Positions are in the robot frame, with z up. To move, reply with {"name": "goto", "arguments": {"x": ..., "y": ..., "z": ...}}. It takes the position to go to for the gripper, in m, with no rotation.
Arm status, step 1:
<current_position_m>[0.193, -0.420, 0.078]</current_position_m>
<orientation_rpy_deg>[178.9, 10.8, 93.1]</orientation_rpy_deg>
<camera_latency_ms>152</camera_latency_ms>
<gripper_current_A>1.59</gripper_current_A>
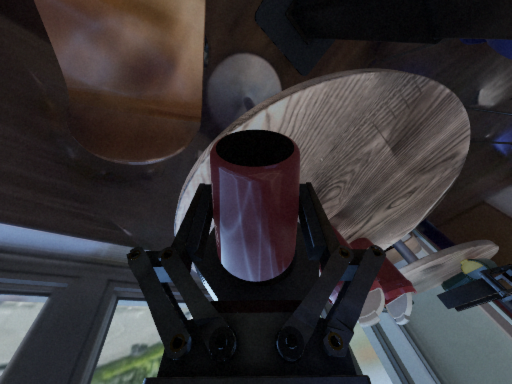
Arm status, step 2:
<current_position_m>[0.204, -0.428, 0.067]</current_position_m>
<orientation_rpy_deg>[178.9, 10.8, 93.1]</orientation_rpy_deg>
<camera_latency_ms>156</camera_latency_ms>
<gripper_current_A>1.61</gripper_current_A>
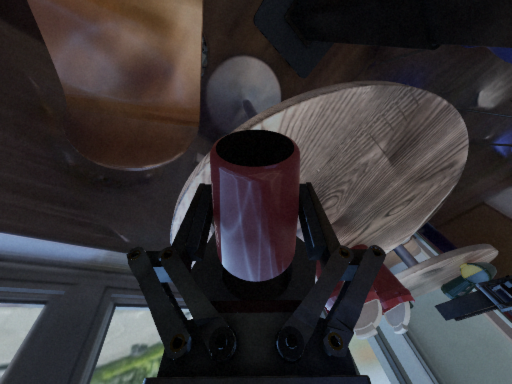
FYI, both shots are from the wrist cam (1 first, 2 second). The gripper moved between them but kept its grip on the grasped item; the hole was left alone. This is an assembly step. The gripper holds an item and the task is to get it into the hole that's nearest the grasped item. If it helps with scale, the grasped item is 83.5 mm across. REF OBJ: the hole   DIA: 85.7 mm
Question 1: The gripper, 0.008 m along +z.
{"name": "goto", "arguments": {"x": 0.204, "y": -0.428, "z": 0.075}}
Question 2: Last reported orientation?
[178.9, 10.8, 93.1]
